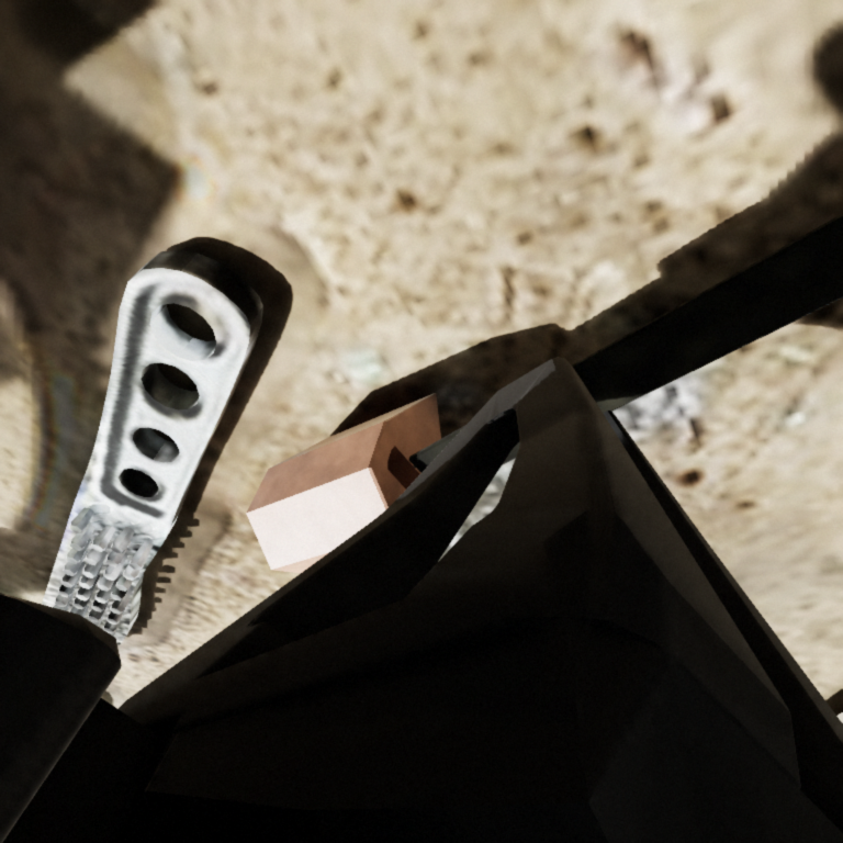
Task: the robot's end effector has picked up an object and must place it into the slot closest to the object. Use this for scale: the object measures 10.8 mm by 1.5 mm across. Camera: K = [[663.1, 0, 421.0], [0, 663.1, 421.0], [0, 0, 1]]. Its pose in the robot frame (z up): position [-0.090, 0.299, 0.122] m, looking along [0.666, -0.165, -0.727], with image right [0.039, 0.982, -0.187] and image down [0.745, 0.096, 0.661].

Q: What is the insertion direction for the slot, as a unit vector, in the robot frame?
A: [0.54, -0.84, 0.00]
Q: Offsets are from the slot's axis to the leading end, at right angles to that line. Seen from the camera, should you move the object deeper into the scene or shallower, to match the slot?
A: Deeper
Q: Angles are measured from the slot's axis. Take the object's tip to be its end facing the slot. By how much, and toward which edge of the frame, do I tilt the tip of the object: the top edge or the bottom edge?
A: 7° toward the top edge
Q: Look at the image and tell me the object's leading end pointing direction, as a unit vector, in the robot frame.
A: [0.67, -0.74, -0.02]
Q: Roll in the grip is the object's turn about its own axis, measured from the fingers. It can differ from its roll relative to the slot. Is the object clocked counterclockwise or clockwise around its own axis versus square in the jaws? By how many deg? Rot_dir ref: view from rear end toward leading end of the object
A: Clockwise, 1 degree
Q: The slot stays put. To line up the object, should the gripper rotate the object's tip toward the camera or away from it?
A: Rotate the tip 7° toward the camera.
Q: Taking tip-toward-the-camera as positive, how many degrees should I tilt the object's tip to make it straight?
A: 7 degrees
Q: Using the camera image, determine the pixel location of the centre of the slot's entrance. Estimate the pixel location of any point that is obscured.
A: (412, 480)
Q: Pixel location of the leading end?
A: (425, 475)
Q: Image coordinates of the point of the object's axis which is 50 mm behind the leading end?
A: (646, 359)
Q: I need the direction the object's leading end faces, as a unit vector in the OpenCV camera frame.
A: [-0.70, 0.42, 0.58]
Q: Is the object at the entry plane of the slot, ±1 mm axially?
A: No
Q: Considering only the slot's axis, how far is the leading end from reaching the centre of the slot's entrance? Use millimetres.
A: 4.8 mm
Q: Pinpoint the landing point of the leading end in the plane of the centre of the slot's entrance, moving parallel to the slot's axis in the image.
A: (407, 482)
